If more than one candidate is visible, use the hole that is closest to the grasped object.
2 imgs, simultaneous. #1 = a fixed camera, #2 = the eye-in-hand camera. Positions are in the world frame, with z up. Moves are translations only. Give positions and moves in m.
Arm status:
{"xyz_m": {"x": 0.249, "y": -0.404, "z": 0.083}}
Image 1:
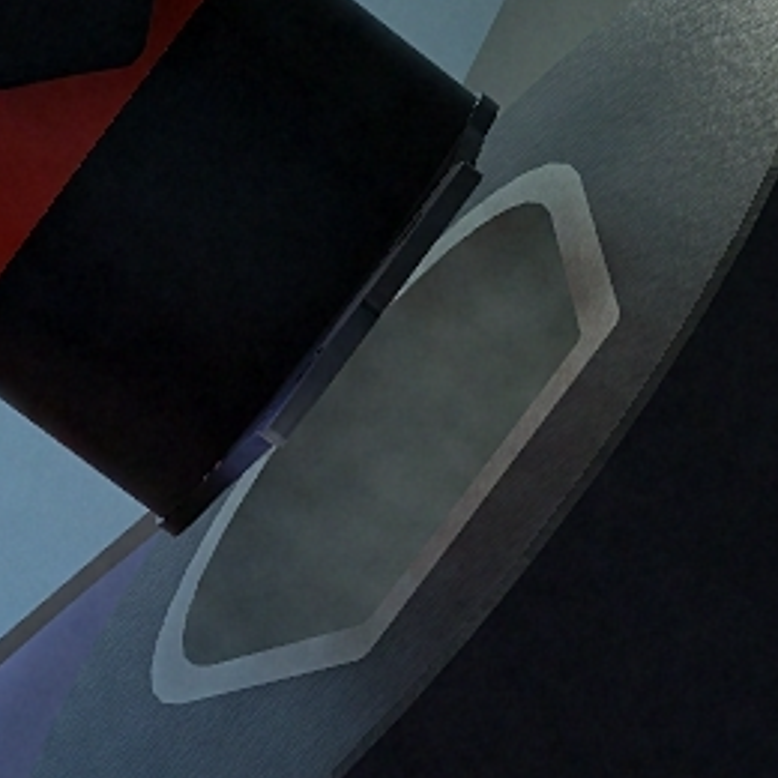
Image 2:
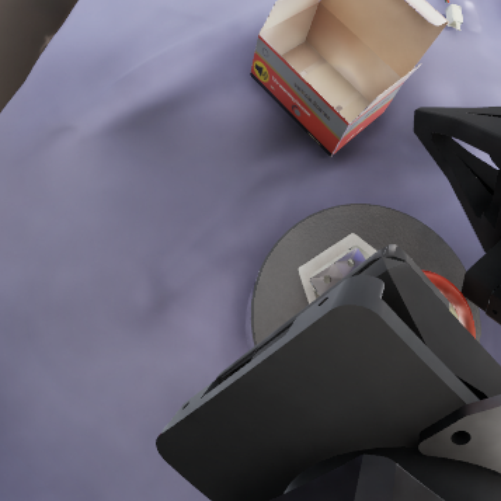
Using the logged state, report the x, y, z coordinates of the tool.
{"x": 0.249, "y": -0.404, "z": 0.083}

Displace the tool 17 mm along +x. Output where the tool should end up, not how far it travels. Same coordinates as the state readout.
{"x": 0.266, "y": -0.404, "z": 0.083}
